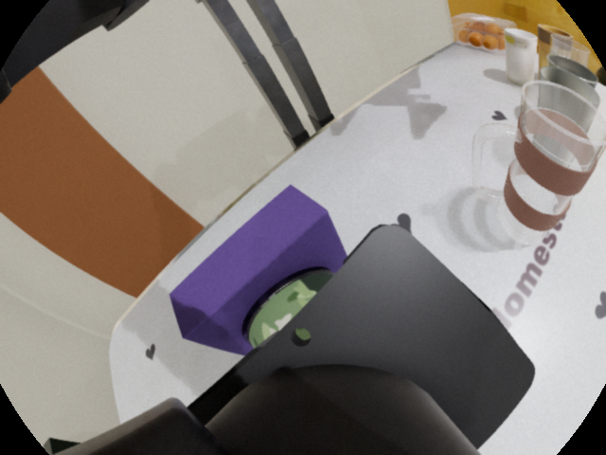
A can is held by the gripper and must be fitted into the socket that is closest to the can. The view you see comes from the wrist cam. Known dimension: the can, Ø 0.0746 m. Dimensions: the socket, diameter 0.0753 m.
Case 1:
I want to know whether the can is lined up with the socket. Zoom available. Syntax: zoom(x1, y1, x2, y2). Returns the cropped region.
zoom(190, 220, 370, 400)
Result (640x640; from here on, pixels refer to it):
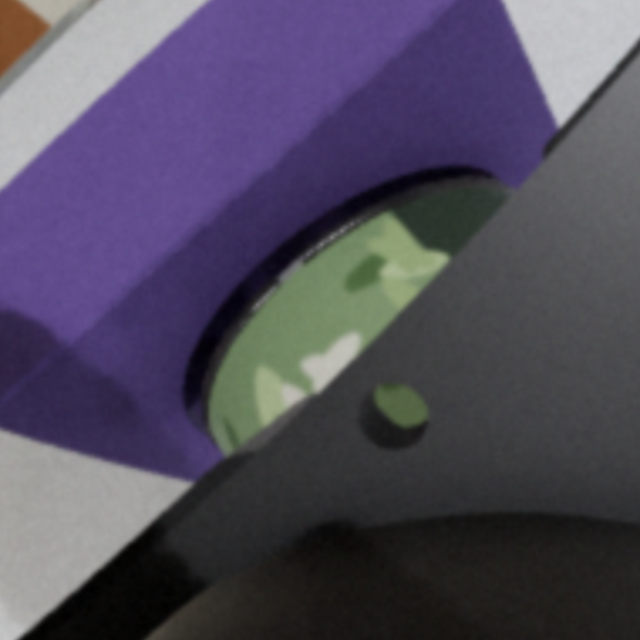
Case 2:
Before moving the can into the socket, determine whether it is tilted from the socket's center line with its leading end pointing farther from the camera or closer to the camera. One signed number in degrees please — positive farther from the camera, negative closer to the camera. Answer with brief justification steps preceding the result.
If it were straight, the can would be seen about 64° from end-on
It's seen about 61° from end-on
Its tail end leans 64 - 61 = 3° closer to the camera, so its leading end points farther from the camera
Final answer: 3
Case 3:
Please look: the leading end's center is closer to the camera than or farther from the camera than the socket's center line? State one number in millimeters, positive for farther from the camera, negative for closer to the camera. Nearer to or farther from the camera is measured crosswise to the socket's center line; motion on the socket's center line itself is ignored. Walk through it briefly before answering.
Leading end at x=379, y=334, socket at x=362, y=321
Gap along the axis ≈ 4.2 mm
Pushed straight in, it lands at x=367, y=319
Its miss has a component of 1.0 px farther from the camera
Scale that way ≈ 2.41 px/mm
Offset = 1.0 / 2.41 = 0.4 mm
Final answer: 0.4
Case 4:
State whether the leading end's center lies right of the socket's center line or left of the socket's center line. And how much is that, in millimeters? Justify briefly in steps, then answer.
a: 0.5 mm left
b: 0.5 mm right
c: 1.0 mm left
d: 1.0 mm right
Leading end at x=379, y=334, socket at x=362, y=321
Gap along the axis ≈ 4.2 mm
Pushed straight in, it lands at x=367, y=319
Its miss has a component of 5.4 px right
Scale that way ≈ 5.24 px/mm
Offset = 5.4 / 5.24 = 1.0 mm
Final answer: d
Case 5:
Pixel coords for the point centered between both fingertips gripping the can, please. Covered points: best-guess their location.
x=512, y=470
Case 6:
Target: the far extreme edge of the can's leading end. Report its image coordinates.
x=430, y=396
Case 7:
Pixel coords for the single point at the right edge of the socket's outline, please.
x=514, y=200
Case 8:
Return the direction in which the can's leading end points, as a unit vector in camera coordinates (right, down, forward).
[-0.56, -0.46, 0.69]
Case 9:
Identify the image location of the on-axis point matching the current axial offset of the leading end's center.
x=374, y=337
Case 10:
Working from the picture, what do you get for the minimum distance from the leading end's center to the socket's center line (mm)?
1.1
